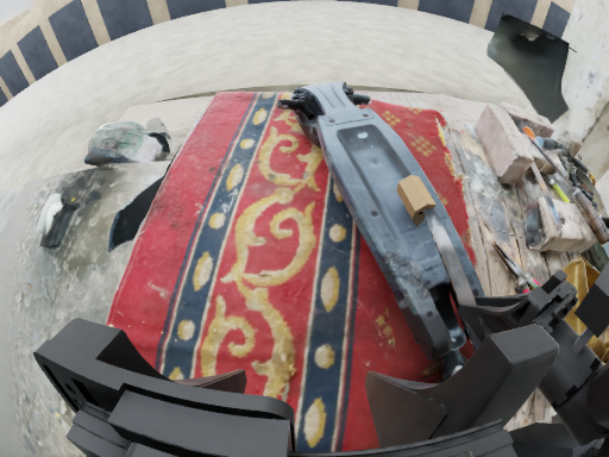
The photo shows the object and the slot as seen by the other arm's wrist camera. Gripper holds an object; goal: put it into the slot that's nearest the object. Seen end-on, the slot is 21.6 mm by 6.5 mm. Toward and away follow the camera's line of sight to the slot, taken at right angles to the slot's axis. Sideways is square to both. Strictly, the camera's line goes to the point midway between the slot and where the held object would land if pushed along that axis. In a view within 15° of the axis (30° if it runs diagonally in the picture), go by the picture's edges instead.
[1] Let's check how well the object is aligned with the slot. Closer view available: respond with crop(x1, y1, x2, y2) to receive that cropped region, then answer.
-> crop(380, 160, 500, 280)
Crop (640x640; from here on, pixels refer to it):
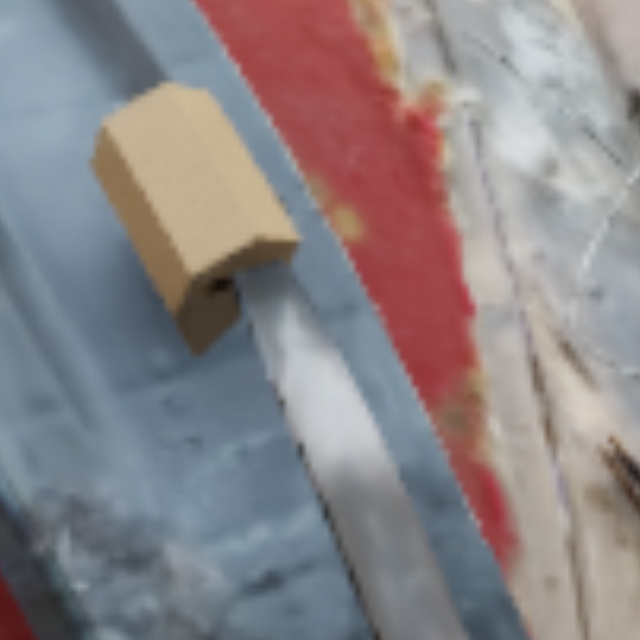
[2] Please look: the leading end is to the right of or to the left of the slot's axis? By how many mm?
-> right, 5.3 mm
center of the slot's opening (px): [237, 279]
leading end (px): [255, 266]
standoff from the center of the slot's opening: 0.6 mm
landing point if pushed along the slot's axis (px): [254, 264]
